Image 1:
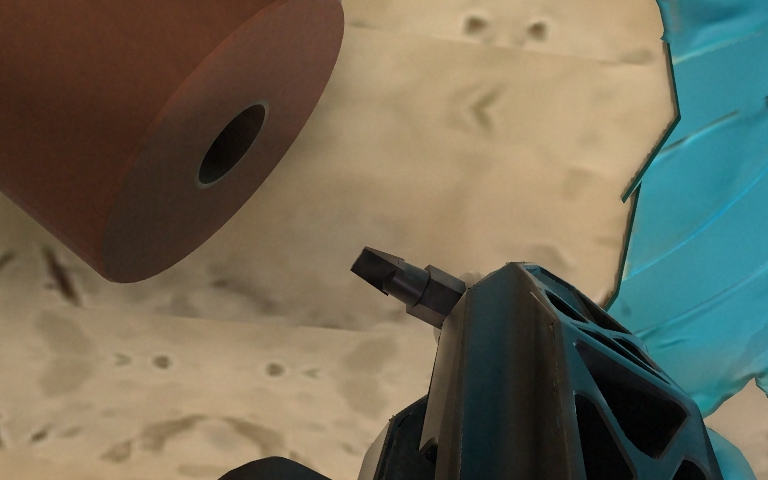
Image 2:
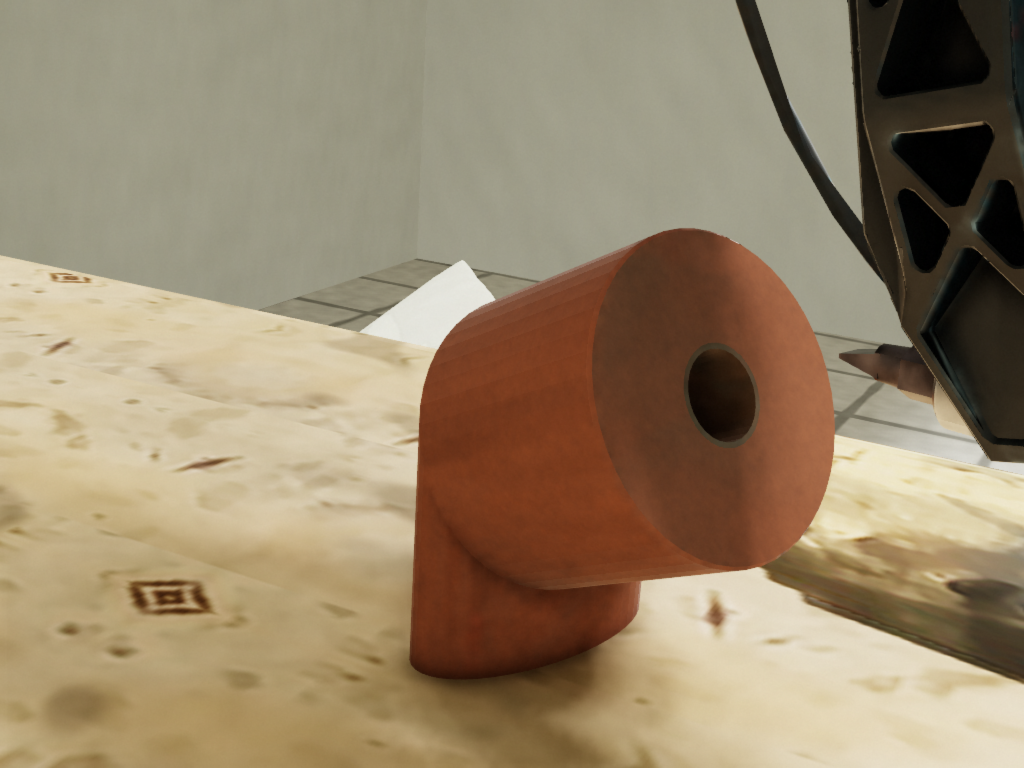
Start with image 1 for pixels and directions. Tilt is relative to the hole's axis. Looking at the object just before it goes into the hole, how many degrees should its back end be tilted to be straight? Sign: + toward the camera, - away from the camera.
+22°
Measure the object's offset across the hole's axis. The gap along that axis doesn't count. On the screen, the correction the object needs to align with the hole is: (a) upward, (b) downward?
(a) upward
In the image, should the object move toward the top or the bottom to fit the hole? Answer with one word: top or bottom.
top
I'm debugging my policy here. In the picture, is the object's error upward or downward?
Downward
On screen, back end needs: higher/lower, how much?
Lower, 11°
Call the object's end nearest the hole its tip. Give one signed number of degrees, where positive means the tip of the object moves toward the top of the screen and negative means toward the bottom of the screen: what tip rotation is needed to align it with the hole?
11
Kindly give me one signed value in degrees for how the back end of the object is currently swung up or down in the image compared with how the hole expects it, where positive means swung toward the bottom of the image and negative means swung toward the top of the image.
-11°
